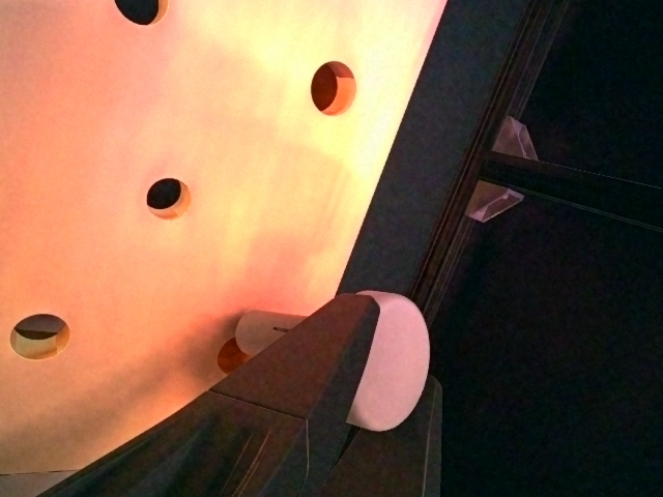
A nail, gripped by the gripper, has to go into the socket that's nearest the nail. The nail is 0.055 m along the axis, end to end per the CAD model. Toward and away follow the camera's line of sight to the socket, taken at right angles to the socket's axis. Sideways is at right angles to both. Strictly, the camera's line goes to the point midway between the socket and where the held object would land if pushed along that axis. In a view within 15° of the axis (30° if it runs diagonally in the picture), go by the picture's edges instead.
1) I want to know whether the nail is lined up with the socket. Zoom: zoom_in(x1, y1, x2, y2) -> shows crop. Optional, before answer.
zoom_in(170, 260, 390, 480)
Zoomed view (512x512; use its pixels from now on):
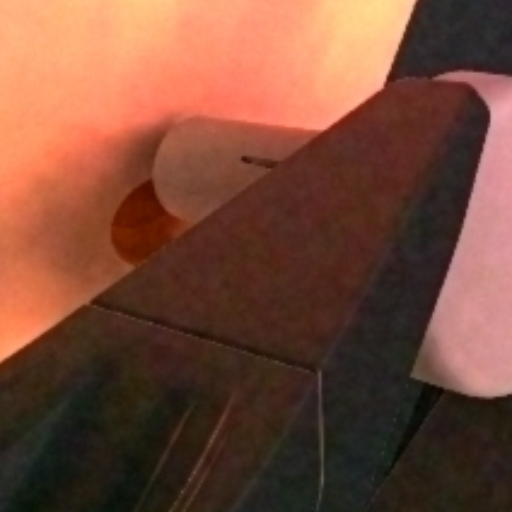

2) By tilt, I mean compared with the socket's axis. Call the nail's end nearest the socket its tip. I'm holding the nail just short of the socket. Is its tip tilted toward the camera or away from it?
Away from the camera.

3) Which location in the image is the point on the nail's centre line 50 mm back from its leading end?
(488, 230)

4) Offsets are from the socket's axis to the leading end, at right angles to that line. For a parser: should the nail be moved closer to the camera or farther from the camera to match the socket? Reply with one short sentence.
It should be moved farther from the camera.

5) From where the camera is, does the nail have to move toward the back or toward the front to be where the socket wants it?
back

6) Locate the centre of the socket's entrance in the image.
(163, 221)

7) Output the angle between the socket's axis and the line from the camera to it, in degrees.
37.8°

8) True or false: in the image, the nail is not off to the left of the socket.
True

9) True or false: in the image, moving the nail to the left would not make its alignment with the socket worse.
True

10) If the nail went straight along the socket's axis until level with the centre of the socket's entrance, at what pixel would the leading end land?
(165, 131)

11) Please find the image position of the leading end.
(193, 167)

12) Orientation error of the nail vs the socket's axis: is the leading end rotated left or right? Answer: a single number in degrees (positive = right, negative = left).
-23.3

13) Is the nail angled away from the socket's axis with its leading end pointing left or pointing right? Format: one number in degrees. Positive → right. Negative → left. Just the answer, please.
-23.3

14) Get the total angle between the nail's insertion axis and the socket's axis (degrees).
23.8°
